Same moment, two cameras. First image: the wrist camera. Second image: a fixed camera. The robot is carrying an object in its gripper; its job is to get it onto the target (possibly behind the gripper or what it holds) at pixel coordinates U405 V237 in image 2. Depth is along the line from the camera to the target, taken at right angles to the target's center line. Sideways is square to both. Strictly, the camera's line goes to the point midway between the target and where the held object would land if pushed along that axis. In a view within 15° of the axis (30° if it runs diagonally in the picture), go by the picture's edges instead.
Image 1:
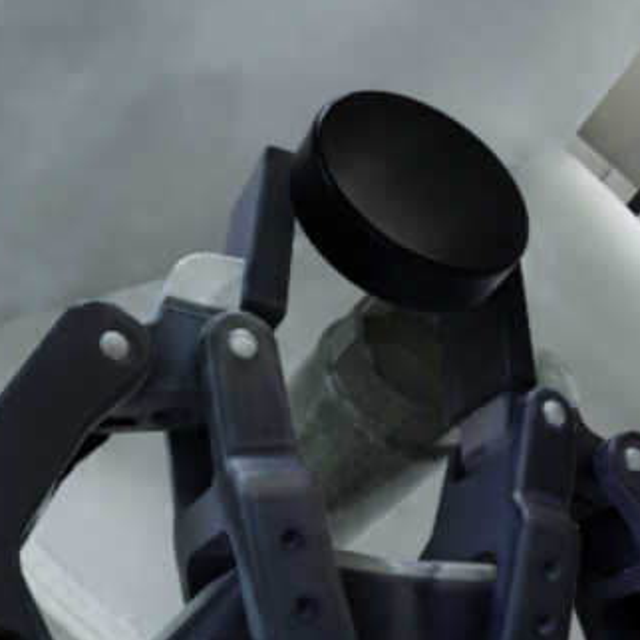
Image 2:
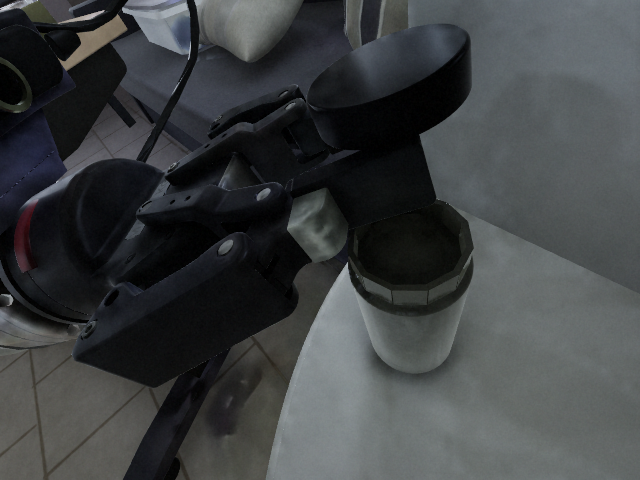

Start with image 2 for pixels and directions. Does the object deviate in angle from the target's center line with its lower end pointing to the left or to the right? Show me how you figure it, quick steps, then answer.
Lower end at [388, 104]
10 mm back along its center line: [380, 70]
If it were straight, that would be at [386, 70]
The difference has a component of 5.6 px to the left
At about 3.72 px/mm, that's 5.6 / 3.72 = 1.5 mm
Its tail end leans asin(1.5 / 10) = 9° that way, so its lower end points to the right
So: right
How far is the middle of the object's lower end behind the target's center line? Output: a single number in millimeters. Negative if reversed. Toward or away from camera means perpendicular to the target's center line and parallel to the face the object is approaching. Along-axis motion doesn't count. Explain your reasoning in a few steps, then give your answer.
Image 2: lower end at [388, 104], target at [405, 237]
Image 1: lower end at [397, 215], target at [430, 351]
Let g be the gap along the axis, d the offset away from image 2's camera, and s the offset to the right in image 2
s ≈ -2.9 mm
In image 2 it looks 40.7 mm out along the axis: 0.59 g + 0.8 d + 0.02 s = 40.7
In image 1 it looks 15.0 mm out along the axis: 0.82 g - 0.32 d + 0.47 s = 15.0
Solving: g = 30.9 mm, d = 28.1 mm
So: 28.1
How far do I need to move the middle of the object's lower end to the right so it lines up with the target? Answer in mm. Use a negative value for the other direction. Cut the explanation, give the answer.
2.9
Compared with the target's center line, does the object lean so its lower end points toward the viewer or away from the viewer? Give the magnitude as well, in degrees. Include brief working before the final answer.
Lower end at [388, 104]
10 mm back along its center line: [380, 70]
If it were straight, that would be at [386, 70]
The difference has a component of 1.2 px away from the viewer
At about 1.7 px/mm, that's 1.2 / 1.7 = 0.7 mm
Its tail end leans asin(0.7 / 10) = 4° that way, so its lower end points toward the viewer
So: toward, 4°
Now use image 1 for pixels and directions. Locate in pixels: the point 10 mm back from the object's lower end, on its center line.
[423, 180]
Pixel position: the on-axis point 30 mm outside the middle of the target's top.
[509, 261]
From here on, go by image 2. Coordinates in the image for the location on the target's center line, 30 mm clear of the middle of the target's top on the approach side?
[403, 165]
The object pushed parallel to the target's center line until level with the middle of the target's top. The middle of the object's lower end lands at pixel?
[393, 179]
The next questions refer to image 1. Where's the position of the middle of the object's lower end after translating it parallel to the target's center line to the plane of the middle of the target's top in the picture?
[319, 317]
